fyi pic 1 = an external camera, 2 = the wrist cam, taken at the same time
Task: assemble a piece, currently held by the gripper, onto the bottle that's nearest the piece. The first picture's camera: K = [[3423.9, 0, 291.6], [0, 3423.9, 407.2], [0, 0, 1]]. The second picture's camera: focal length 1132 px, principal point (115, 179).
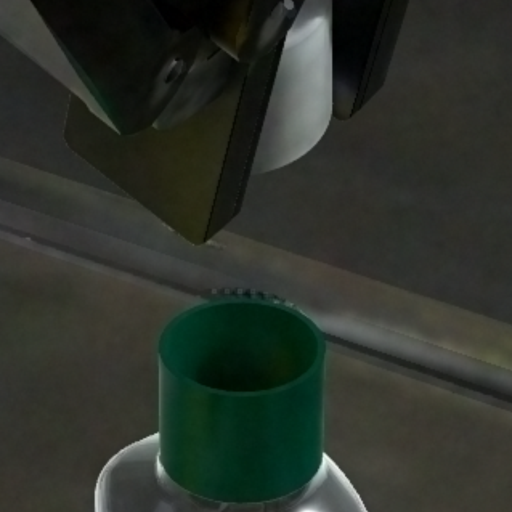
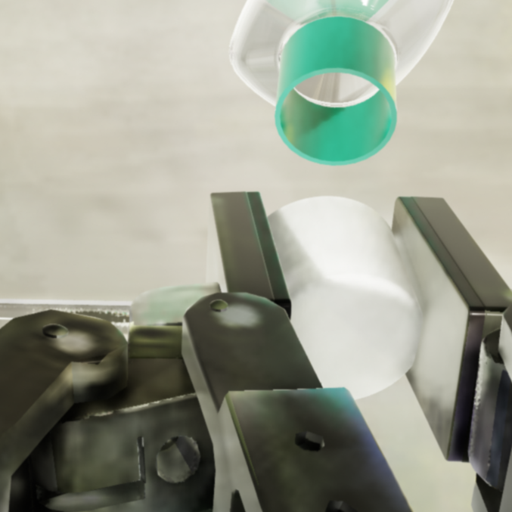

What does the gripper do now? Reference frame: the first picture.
Tilt the piece's rear end 12 deg away from the viewer, pivoting on its leading end. Shift the piece 1.3 mm to the right and 2.8 mm toward the viewer. Then push it straight on.
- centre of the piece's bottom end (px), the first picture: (233, 106)
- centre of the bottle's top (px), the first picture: (242, 346)
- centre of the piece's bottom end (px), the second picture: (318, 259)
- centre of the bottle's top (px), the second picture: (335, 118)
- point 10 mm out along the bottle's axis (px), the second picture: (333, 154)
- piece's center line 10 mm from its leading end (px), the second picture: (330, 302)
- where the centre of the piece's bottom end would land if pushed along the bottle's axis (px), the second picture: (324, 130)
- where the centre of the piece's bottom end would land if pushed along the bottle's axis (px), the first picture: (231, 332)
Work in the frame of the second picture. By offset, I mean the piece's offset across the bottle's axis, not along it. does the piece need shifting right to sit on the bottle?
yes
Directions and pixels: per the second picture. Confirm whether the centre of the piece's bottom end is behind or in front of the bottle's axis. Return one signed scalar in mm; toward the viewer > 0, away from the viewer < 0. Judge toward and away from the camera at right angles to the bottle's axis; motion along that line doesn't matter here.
-2.6
